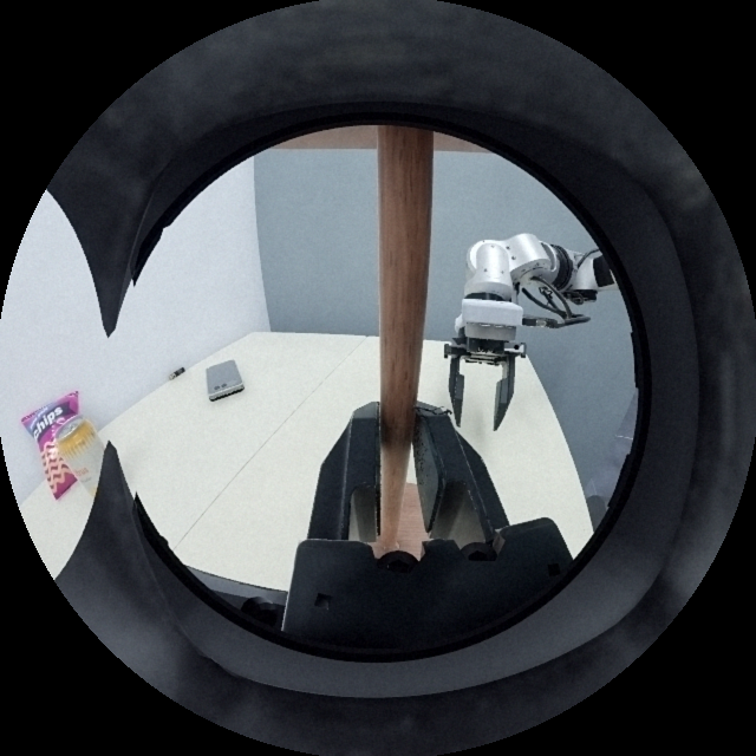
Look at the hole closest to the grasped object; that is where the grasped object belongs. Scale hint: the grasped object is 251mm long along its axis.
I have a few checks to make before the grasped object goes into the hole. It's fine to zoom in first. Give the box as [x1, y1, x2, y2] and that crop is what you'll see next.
[320, 480, 440, 600]
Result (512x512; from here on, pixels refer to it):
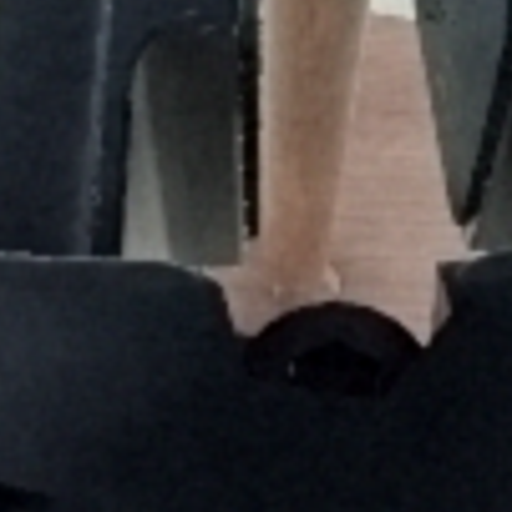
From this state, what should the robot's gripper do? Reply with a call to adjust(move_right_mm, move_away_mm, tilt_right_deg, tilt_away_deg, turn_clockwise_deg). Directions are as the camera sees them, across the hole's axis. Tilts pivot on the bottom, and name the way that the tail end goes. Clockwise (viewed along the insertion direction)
adjust(2.0, -2.5, -2, 11, 0)
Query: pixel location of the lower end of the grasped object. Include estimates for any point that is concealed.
[295, 263]
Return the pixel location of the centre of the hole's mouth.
[306, 283]
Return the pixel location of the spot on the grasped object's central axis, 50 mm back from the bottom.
[302, 177]
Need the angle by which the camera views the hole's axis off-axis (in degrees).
25 degrees
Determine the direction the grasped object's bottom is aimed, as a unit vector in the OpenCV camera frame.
[0.01, 0.78, 0.62]
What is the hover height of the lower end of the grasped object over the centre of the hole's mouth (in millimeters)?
4.0 mm
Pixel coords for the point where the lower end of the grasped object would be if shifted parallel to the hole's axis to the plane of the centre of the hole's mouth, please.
[295, 272]
